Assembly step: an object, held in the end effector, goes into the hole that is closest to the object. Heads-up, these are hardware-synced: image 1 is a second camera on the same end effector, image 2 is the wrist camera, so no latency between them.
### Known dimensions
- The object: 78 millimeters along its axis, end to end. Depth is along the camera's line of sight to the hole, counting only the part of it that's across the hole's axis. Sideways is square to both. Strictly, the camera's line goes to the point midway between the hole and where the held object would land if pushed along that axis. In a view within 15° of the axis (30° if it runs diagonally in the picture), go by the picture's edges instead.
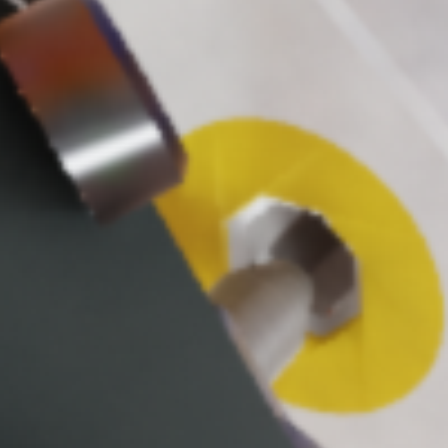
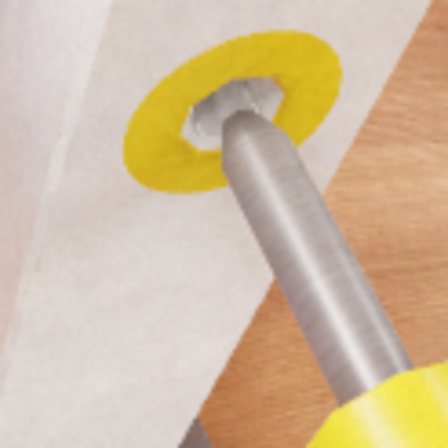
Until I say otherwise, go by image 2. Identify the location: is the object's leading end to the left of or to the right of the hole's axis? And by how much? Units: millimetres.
right, 0.2 mm
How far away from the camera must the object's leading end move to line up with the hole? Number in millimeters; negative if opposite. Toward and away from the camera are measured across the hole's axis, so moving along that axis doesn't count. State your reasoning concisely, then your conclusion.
Image 2: leading end at (238, 120), hole at (234, 116)
Image 1: leading end at (289, 281), hole at (291, 269)
Let g be the gap along the axis, d the offset away from image 2's camera, and s the offset to the right in image 2
s ≈ 0.2 mm
In image 2 it looks 0.6 mm out along the axis: 0.84 g + 0.55 d = 0.6
In image 1 it looks 0.5 mm across the axis (right is positive): -0.88 d + 0.47 s = 0.5
Solving: g = 1.0 mm, d = -0.5 mm
So: 0.5
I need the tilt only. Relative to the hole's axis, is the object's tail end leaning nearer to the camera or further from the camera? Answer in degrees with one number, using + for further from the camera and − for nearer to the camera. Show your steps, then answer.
If it were straight, the object would be seen about 57° from end-on
It's seen about 55° from end-on
Its tail end leans 57 - 55 = 2° nearer to the camera, so its leading end points further from the camera
So: -2
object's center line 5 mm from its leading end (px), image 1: (258, 316)
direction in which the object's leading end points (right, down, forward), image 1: [0.49, -0.52, 0.70]
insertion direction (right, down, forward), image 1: [0.52, -0.52, 0.68]
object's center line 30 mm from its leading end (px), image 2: (360, 354)
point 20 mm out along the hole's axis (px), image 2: (315, 265)
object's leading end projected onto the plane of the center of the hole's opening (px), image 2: (234, 113)
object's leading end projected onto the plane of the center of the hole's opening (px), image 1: (297, 274)
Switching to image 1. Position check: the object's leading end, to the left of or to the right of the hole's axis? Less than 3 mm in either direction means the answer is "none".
none
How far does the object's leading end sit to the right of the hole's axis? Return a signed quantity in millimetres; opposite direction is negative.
0.5
